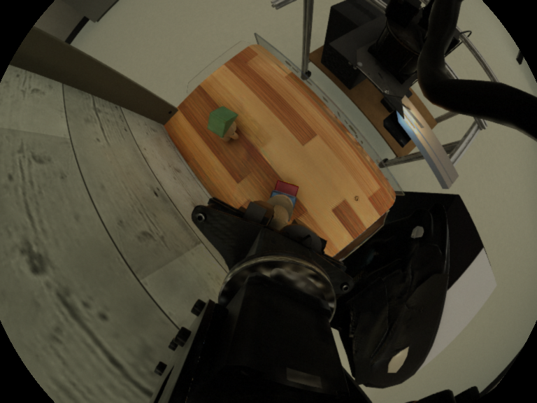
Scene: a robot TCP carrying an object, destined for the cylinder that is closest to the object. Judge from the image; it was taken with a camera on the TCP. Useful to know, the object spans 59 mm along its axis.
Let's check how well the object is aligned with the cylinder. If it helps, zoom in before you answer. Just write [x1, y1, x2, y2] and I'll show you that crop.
[210, 160, 310, 260]
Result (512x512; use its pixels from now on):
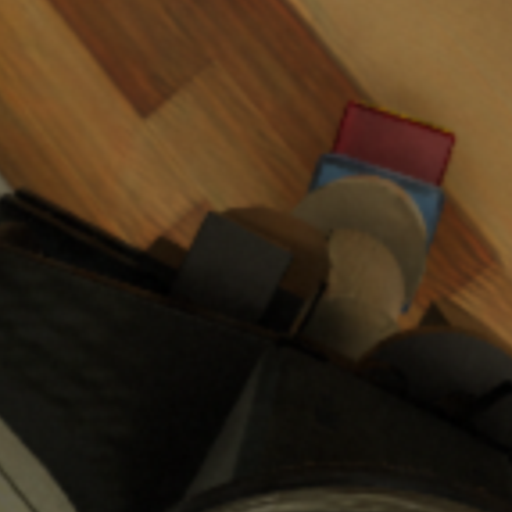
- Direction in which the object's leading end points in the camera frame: [0.04, -0.14, 0.99]
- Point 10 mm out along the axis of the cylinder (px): [348, 259]
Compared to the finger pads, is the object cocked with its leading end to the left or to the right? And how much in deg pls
0°
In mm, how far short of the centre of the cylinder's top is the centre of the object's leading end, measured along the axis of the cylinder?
Unclear from nearly end-on: about 0 to 15 mm. A look from the side would help.
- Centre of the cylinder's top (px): [352, 253]
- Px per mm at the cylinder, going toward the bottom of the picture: 5.0
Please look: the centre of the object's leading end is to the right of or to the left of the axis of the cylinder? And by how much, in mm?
Left, 1.9 mm
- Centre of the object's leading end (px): [341, 290]
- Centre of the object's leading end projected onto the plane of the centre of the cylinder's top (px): [342, 287]
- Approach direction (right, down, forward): [0.12, -0.07, 0.99]
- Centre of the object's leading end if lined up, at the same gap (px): [351, 255]
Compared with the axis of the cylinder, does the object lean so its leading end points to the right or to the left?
Left
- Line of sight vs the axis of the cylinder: 8°
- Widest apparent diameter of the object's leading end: 125 px
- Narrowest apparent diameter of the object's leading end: 121 px
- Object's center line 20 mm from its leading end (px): [341, 314]
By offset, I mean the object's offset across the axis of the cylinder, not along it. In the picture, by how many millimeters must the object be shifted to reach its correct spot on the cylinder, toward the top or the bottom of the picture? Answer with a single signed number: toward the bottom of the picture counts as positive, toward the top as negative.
-6.8 mm
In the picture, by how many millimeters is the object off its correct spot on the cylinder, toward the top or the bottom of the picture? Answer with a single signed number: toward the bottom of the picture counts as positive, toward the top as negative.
+6.8 mm
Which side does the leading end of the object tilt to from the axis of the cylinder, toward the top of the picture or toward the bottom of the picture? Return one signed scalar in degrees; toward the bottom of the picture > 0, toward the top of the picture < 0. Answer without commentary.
-4
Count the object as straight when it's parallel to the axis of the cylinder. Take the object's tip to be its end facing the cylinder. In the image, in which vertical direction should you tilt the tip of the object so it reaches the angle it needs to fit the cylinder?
Down
